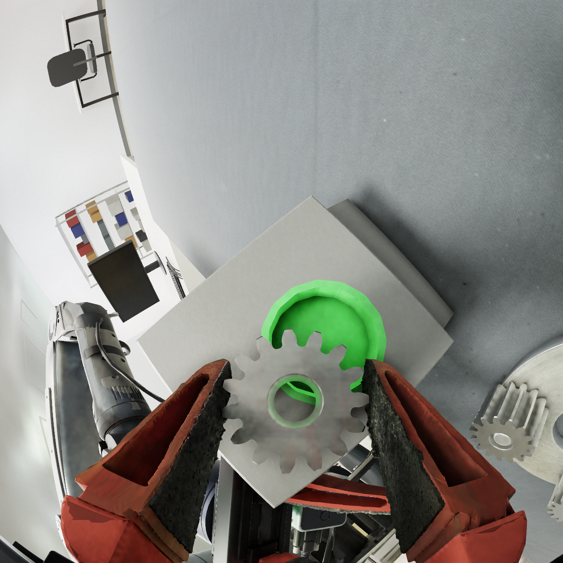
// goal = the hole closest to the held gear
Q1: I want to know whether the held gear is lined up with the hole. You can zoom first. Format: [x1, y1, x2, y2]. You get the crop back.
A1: [130, 180, 470, 520]
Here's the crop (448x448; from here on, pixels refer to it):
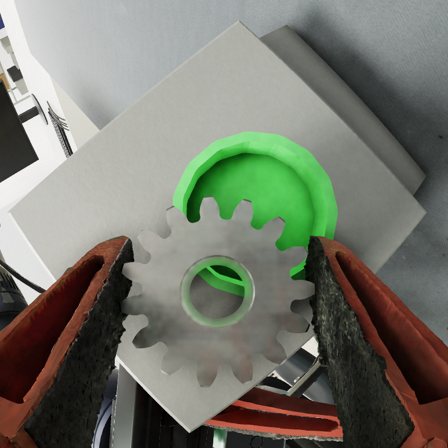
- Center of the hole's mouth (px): [256, 213]
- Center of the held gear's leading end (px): [217, 291]
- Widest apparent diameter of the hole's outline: 146 px
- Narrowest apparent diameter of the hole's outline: 144 px
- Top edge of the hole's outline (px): [254, 140]
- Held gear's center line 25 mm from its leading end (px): [217, 291]

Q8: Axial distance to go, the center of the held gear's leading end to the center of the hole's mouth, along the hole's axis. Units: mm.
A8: Hard to tell from nearly end-on: about 2 to 14 mm. A side view would help.
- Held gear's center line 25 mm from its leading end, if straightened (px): [217, 308]
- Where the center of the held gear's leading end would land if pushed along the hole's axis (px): [217, 289]

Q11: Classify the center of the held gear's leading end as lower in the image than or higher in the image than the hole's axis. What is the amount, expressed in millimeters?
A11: Lower, 22 mm

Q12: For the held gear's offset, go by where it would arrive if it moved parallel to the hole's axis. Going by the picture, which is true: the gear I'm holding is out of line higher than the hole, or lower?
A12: lower

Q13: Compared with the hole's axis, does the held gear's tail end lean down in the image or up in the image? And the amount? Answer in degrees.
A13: Up, 8.2°

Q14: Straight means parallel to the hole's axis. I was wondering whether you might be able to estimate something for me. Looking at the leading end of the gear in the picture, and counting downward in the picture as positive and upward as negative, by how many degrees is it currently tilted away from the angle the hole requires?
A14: +8.2°

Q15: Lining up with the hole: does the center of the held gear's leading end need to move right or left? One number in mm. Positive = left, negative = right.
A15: -12

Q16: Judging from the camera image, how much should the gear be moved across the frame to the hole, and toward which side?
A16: 12 mm toward the right
